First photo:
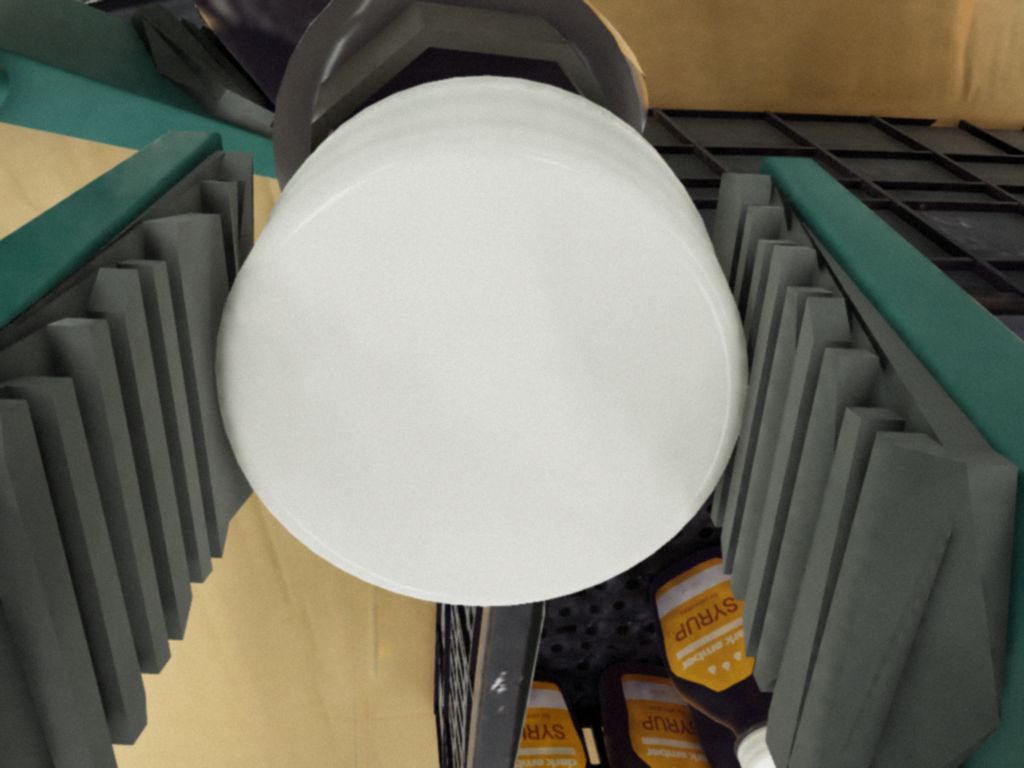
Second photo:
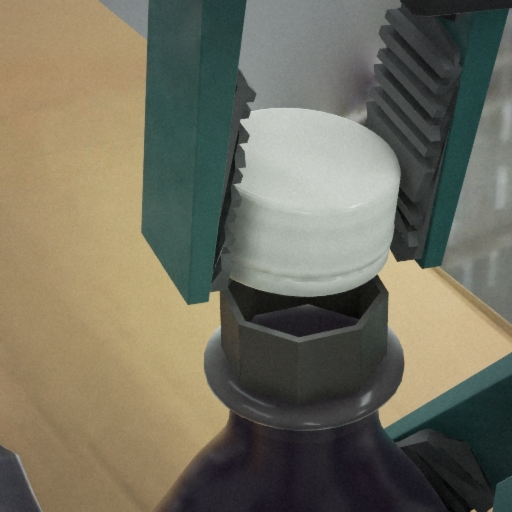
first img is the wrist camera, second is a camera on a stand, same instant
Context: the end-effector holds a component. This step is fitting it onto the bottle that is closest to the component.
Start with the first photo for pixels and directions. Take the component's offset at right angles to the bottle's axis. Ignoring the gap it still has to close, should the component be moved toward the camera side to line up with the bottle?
Yes

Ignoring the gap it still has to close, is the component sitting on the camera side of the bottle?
No

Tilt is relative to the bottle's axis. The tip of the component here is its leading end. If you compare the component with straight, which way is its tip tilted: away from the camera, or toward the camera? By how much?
Away from the camera, 2 degrees

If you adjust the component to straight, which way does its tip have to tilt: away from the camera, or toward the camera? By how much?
Toward the camera, 2 degrees

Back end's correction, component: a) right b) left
a
